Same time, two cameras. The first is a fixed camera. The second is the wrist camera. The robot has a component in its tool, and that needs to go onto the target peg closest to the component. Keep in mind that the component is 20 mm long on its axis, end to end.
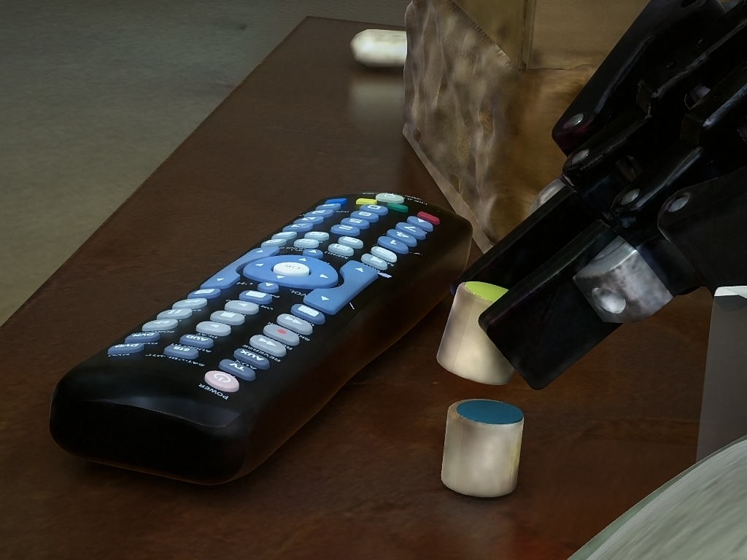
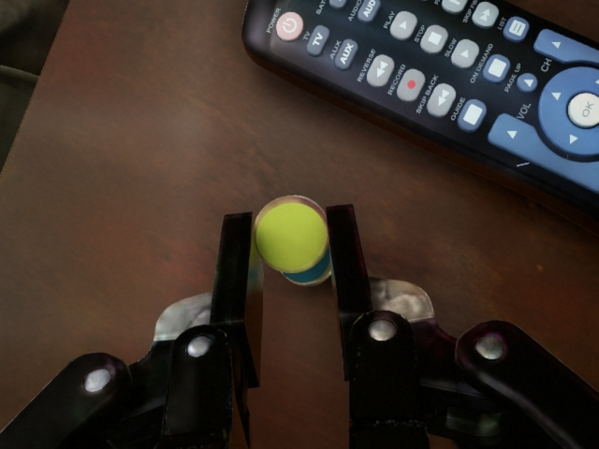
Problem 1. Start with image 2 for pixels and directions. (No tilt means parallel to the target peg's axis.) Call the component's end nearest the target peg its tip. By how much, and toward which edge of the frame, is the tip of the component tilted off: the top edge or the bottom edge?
11° toward the top edge

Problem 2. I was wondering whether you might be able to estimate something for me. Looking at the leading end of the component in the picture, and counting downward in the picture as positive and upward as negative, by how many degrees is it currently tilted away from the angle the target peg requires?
-11°

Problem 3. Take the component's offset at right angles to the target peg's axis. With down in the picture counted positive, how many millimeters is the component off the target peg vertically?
-4.7 mm
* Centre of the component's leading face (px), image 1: (473, 370)
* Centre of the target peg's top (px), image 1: (486, 410)
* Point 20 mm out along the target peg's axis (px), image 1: (494, 330)
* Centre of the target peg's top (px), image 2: (305, 251)
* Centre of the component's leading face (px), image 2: (294, 229)
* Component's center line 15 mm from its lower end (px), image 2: (292, 233)
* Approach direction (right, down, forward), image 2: [0.04, 0.14, 0.99]
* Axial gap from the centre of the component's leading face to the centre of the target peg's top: 0.0107 m
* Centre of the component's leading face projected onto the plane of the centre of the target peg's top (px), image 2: (296, 234)
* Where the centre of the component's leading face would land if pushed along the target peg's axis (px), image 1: (468, 413)
